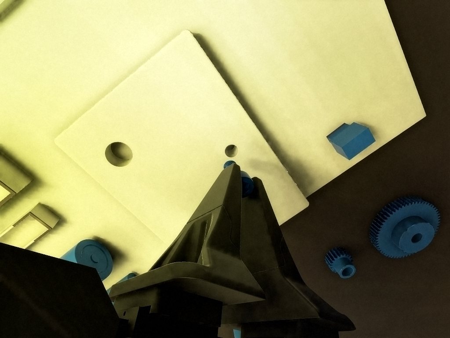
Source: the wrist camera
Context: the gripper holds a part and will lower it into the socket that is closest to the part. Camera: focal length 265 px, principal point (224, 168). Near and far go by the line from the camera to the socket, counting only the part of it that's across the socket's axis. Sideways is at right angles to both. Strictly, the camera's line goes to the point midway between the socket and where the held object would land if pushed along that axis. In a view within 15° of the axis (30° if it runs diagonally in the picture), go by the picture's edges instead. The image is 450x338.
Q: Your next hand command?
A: Tilt the part's tail end 4 degrees left and 4 degrees to the near side, pivoting on its leading end. Shift the part 4.9 mm right and 1.8 mm to the near side. Then push it straight in.
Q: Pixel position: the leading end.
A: (229, 166)
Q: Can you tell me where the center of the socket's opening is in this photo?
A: (231, 151)
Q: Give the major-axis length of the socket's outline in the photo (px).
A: 13 px
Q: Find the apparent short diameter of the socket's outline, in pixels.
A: 12 px
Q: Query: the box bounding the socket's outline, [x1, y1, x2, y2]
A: [225, 144, 238, 157]
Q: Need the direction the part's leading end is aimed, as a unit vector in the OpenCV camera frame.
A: [-0.22, -0.41, 0.88]
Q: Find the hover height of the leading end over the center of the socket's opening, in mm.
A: 17.7 mm
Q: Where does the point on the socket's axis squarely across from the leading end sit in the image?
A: (236, 160)
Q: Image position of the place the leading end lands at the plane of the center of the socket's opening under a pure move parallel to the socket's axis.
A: (226, 156)
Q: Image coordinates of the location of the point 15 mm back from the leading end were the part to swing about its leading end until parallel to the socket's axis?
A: (233, 176)
